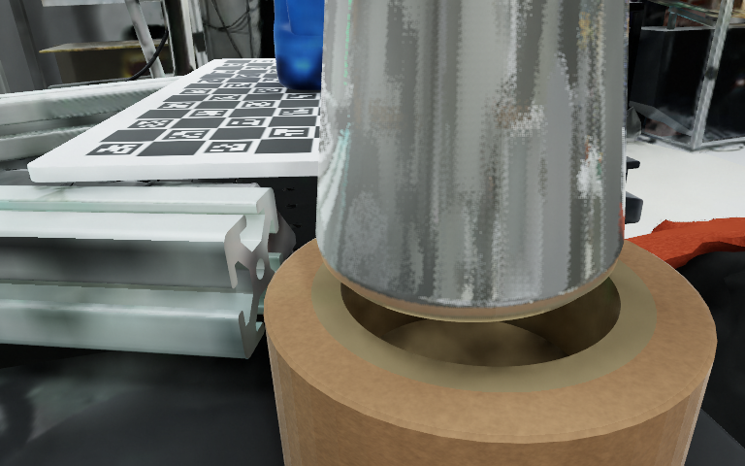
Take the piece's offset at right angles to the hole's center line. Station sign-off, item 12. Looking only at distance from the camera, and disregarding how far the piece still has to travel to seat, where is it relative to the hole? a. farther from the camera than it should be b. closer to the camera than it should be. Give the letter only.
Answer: b
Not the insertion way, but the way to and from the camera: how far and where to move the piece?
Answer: 6.6 mm farther from the camera
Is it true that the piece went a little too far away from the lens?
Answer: No
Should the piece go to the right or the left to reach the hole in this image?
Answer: The right
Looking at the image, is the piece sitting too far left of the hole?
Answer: Yes
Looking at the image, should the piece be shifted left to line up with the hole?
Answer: No
